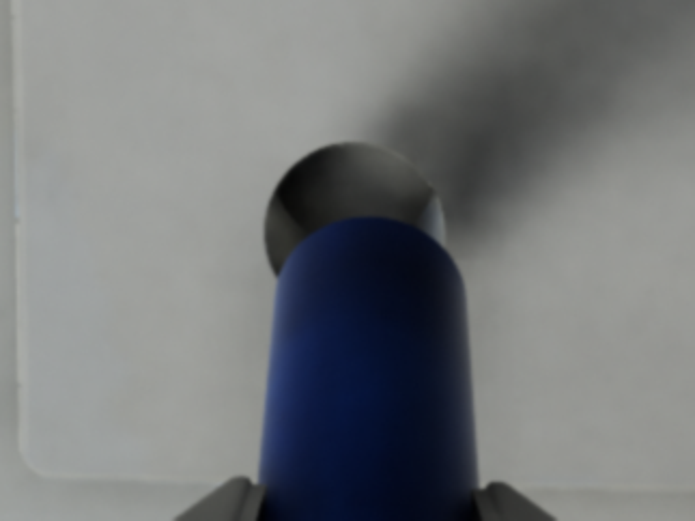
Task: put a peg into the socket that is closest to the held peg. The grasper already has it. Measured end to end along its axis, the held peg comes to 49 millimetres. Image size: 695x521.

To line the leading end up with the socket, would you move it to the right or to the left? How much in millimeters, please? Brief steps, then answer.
Leading end at (370, 299), socket at (351, 233)
Gap along the axis ≈ 10.2 mm
Pushed straight in, it lands at (371, 236)
Its miss has a component of 20.6 px to the right
Scale that way ≈ 11.31 px/mm
Offset = 20.6 / 11.31 = 1.8 mm
Final answer: 1.8 mm left
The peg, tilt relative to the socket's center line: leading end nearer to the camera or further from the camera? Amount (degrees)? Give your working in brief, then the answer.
Leading end at (370, 299)
20 mm back along its center line: (369, 445)
If it were straight, that would be at (367, 447)
The difference has a component of 1.6 px nearer to the camera
At about 12.22 px/mm, that's 1.6 / 12.22 = 0.1 mm
Its back end leans asin(0.1 / 20) = 0° that way
Final answer: 0°
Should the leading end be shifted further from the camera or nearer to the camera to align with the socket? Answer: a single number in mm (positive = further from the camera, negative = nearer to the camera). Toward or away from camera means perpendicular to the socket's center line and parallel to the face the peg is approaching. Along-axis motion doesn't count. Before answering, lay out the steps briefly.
Leading end at (370, 299), socket at (351, 233)
Gap along the axis ≈ 10.2 mm
Pushed straight in, it lands at (371, 236)
Its miss has a component of 1.9 px further from the camera
Scale that way ≈ 10.46 px/mm
Offset = 1.9 / 10.46 = 0.2 mm
Final answer: -0.2
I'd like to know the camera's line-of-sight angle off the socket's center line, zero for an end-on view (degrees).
29
